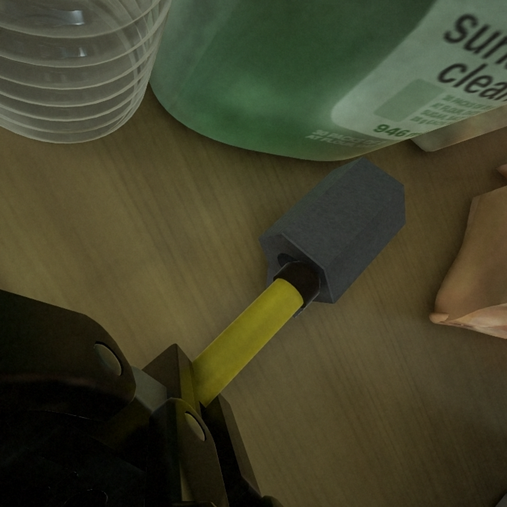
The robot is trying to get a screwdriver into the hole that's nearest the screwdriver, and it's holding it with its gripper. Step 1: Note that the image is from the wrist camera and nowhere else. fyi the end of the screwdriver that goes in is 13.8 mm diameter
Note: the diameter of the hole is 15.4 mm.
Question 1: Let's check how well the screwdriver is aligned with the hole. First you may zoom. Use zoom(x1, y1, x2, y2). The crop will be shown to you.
zoom(230, 180, 450, 400)
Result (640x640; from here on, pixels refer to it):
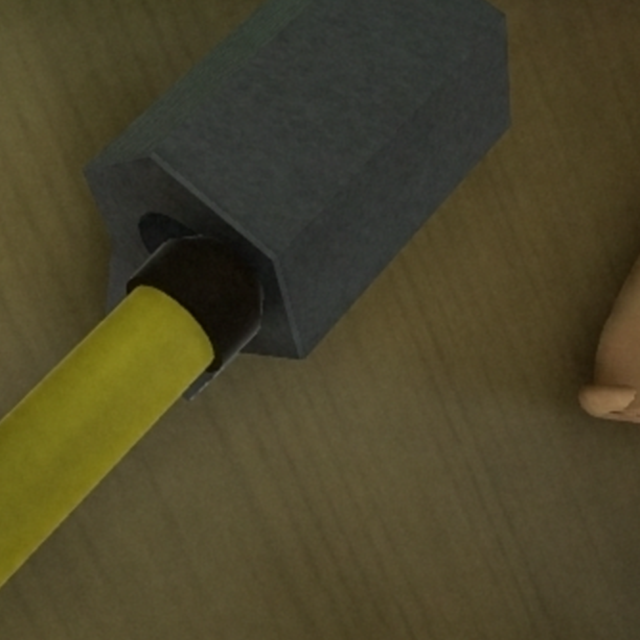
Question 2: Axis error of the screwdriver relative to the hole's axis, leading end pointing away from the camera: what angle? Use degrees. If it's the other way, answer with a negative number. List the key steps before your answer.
If it were straight, the screwdriver would be seen about 66° from end-on
It's seen about 64° from end-on
Its tail end leans 66 - 64 = 2° closer to the camera, so its leading end points farther from the camera
Answer: 2
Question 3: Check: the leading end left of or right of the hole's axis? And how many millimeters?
Right, 3.9 mm
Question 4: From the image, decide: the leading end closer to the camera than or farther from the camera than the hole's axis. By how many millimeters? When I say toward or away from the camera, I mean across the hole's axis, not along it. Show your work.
Leading end at (226,270), hole at (187,262)
Gap along the axis ≈ 1.3 mm
Pushed straight in, it lands at (234,262)
Its miss has a component of 32.5 px closer to the camera
Scale that way ≈ 3.56 px/mm
Offset = 32.5 / 3.56 = 9.1 mm
Answer: Closer, 9.1 mm
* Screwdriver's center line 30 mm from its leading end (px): (36,464)
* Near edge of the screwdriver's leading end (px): (244,253)
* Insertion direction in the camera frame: [0.69, -0.64, 0.35]
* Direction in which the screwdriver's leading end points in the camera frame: [0.69, -0.62, 0.37]
